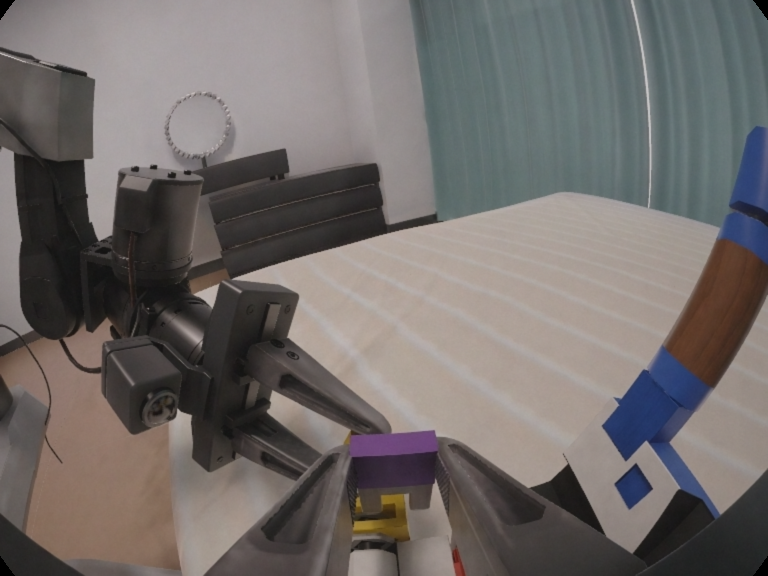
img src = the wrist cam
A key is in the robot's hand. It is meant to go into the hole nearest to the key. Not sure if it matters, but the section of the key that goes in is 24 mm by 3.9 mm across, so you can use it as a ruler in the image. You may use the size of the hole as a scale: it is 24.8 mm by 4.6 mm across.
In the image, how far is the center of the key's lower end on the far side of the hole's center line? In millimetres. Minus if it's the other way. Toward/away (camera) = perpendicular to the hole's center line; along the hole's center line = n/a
-3.8
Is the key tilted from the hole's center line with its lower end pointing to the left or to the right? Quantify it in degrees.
5° left
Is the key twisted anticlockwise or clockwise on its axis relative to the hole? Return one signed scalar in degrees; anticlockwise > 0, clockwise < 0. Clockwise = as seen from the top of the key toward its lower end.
-1
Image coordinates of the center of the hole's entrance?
[362, 513]
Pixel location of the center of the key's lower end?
[396, 510]
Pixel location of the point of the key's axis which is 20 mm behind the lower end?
[395, 484]
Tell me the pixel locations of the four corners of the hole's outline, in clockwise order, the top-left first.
[331, 508], [395, 503], [396, 517], [330, 522]
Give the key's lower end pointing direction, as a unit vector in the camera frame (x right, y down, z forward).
[0.04, 0.91, 0.41]
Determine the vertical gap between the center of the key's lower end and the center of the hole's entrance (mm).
2.5
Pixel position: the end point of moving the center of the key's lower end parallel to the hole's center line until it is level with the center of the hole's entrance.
[396, 512]
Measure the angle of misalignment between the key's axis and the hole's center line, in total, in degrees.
5
